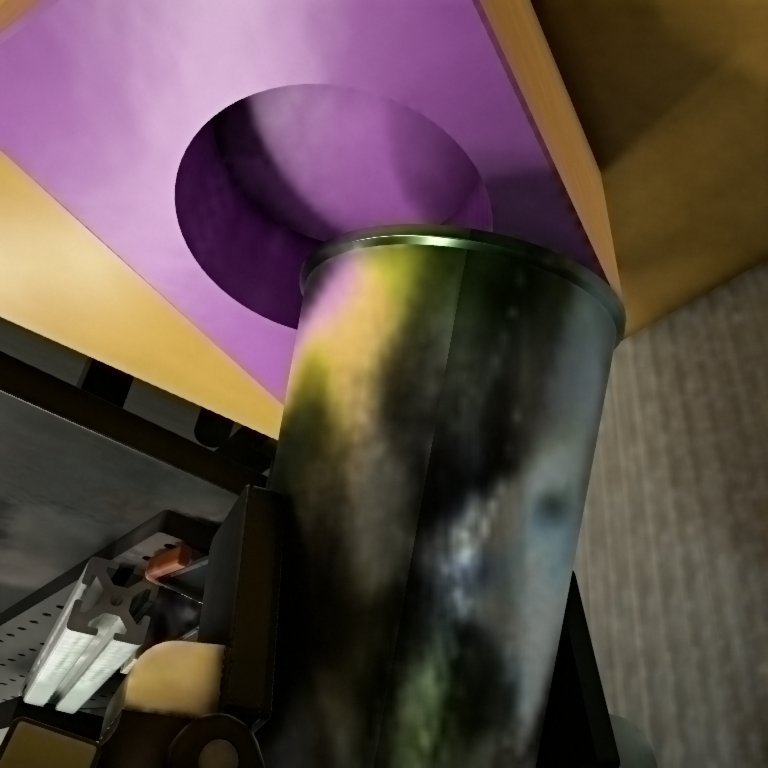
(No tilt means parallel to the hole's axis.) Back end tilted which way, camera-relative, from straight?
Away from the camera.

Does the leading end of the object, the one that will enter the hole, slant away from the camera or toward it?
toward

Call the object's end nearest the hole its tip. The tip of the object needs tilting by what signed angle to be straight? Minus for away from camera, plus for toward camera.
-21°

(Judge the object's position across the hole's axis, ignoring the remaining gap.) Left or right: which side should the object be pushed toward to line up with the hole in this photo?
left

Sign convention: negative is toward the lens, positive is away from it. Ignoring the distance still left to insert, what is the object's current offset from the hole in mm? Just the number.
5.3

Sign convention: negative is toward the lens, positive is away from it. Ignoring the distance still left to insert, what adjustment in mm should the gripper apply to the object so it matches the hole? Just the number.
-5.3

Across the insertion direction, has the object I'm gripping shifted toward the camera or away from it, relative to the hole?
It has shifted away from the camera.

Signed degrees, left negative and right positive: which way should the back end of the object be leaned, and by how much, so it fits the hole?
+6°
